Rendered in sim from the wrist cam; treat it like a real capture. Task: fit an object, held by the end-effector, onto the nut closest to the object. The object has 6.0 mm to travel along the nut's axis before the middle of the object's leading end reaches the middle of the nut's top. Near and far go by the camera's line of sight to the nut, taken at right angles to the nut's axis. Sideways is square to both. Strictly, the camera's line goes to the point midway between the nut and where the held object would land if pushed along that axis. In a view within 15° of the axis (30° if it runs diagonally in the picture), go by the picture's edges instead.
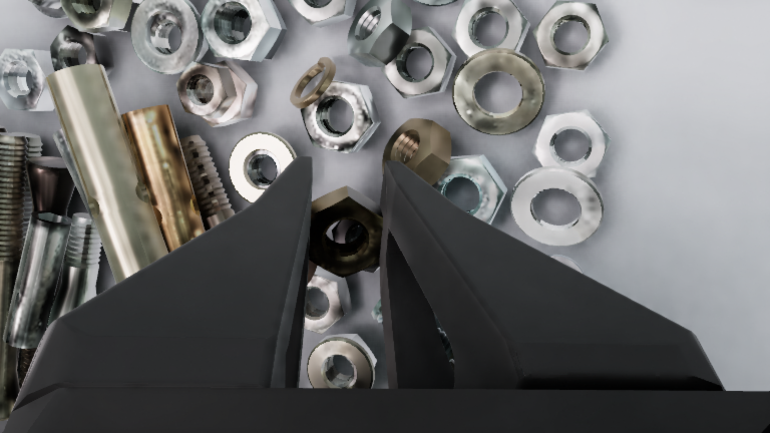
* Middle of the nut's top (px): [362, 240]
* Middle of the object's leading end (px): [343, 224]
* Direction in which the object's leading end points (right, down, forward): [-0.11, -0.39, 0.91]
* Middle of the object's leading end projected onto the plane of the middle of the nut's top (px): [353, 219]
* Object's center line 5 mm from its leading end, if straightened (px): [334, 228]
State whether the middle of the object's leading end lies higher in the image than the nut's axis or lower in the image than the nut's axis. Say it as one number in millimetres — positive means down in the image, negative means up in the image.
-5
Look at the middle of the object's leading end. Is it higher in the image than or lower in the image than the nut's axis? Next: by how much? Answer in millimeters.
Higher, 5 mm
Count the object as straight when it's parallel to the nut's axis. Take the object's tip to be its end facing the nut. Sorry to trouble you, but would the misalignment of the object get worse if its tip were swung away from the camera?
Yes
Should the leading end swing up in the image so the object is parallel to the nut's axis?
No
